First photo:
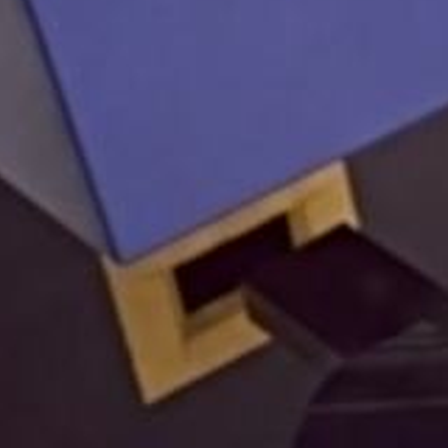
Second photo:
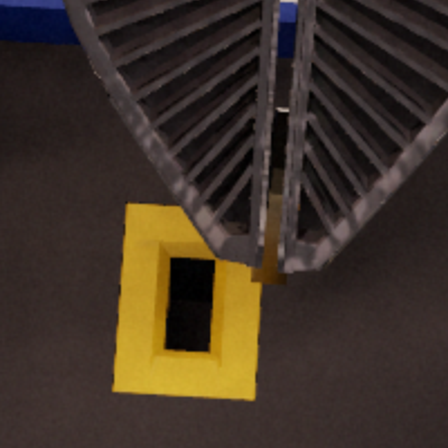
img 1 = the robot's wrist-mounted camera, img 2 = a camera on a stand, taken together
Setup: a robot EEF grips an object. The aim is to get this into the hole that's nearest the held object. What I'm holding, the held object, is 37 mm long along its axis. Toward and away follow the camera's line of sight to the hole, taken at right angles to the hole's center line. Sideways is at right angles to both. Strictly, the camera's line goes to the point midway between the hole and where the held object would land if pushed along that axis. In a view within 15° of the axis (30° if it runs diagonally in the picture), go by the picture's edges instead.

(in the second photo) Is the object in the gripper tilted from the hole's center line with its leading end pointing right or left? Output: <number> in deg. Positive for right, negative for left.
0

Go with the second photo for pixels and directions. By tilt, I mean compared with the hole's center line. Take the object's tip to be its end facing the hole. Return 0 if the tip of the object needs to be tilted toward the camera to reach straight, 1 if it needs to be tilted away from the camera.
0

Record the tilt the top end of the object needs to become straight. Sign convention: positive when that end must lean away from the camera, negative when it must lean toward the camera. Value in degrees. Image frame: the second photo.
5°

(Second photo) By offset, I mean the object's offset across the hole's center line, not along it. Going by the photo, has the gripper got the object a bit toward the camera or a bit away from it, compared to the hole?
A bit away from the camera, 1.1 mm.
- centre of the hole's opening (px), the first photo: (242, 270)
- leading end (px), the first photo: (296, 270)
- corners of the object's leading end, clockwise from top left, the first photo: (237, 278), (343, 220), (353, 261), (247, 320)
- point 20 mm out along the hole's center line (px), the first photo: (341, 363)
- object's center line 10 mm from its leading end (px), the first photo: (359, 313)
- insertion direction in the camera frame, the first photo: [-0.51, -0.23, 0.83]
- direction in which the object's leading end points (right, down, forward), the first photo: [-0.58, -0.19, 0.79]
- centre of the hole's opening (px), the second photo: (190, 300)
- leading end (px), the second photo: (272, 239)
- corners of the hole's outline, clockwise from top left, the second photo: (163, 244), (224, 248), (216, 355), (155, 352)
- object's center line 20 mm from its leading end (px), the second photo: (277, 188)
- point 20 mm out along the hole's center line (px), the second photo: (191, 238)
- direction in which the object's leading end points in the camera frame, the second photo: [-0.02, 0.34, 0.94]
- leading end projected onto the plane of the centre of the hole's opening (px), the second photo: (268, 295)
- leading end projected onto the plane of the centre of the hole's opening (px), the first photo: (208, 190)
